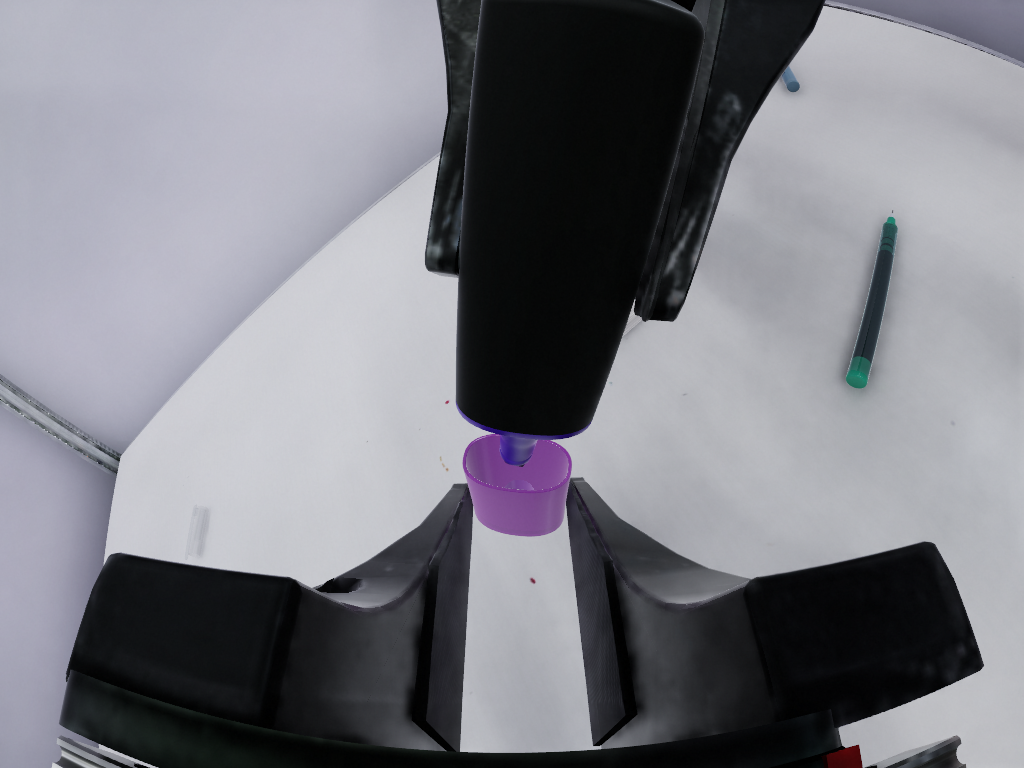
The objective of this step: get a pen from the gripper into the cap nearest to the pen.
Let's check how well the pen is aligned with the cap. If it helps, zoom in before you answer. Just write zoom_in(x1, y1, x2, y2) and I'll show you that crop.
zoom_in(410, 370, 630, 590)
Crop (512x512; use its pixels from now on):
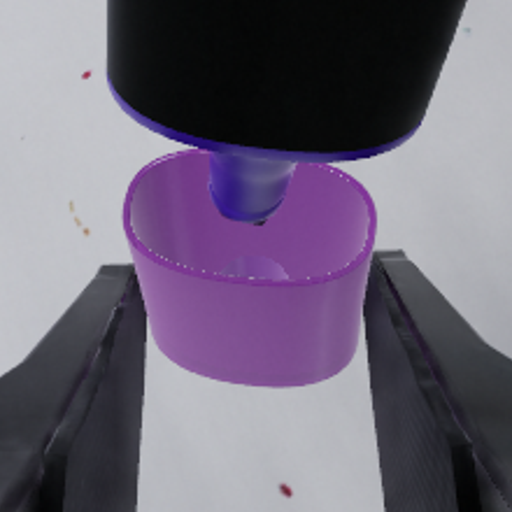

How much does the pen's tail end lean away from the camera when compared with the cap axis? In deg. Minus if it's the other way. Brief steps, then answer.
If it were straight, the pen would be seen about 29° from end-on
It's seen about 29° from end-on
Its tail end leans 29 - 29 = 0°
So: 0

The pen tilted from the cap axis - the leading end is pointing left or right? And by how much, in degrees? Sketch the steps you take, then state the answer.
Leading end at (242,219)
30 mm back along its center line: (274,47)
If it were straight, that would be at (231,42)
The difference has a component of 43.4 px right
At about 12.13 px/mm, that's 43.4 / 12.13 = 3.6 mm
Its tail end leans asin(3.6 / 30) = 7° that way, so its leading end points left
So: Left, 7°

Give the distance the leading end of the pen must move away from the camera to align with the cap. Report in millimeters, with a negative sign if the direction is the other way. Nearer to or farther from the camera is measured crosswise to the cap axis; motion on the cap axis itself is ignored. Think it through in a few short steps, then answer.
Leading end at (242,219), cap at (249,214)
Gap along the axis ≈ 2.1 mm
Pushed straight in, it lands at (242,229)
Its miss has a component of 14.9 px towards the camera
Scale that way ≈ 8.31 px/mm
Offset = 14.9 / 8.31 = 1.8 mm
So: 1.8
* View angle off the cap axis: 29°
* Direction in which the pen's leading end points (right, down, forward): [-0.09, 0.60, 0.79]
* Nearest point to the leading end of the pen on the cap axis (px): (248,204)
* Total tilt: 7°
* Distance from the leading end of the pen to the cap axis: 1.9 mm
